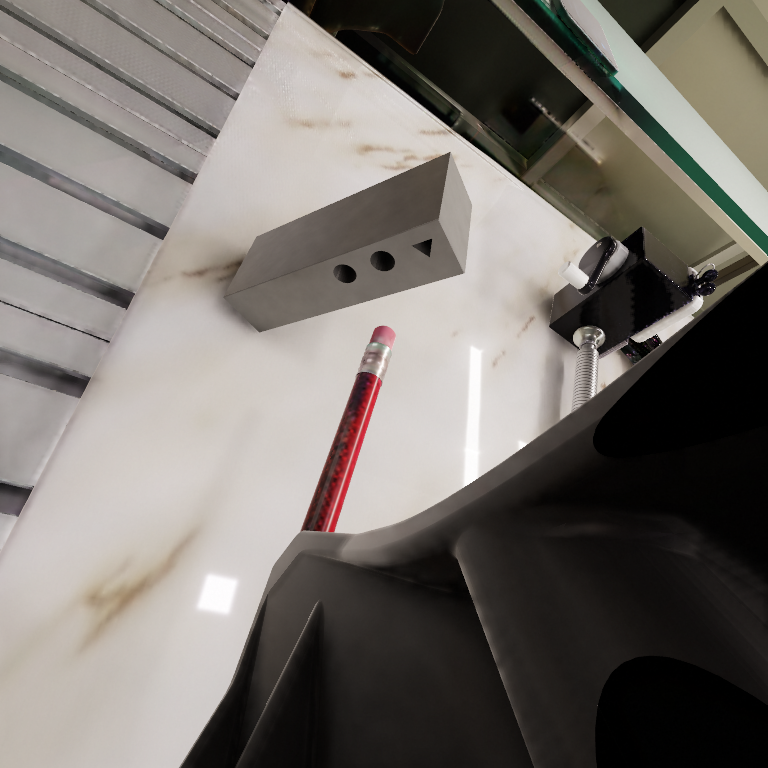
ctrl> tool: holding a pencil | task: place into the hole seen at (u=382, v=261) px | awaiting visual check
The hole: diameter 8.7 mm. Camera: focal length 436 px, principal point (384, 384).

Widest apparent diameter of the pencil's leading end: 23 px
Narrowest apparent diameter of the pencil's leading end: 15 px
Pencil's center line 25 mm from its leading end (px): (363, 396)
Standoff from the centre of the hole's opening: 30.7 mm

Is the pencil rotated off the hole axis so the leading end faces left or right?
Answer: Right

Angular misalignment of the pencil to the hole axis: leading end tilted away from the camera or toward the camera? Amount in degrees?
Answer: 0 degrees
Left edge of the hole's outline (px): (370, 258)
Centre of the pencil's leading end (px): (385, 331)
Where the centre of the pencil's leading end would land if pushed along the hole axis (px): (400, 266)
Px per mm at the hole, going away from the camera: 2.3
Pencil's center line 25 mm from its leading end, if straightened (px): (369, 398)
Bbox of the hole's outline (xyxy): [370, 250, 395, 271]

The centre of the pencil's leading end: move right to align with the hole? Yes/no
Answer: No

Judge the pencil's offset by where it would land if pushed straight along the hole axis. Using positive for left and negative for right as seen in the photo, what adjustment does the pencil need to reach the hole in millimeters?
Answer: +6.6 mm
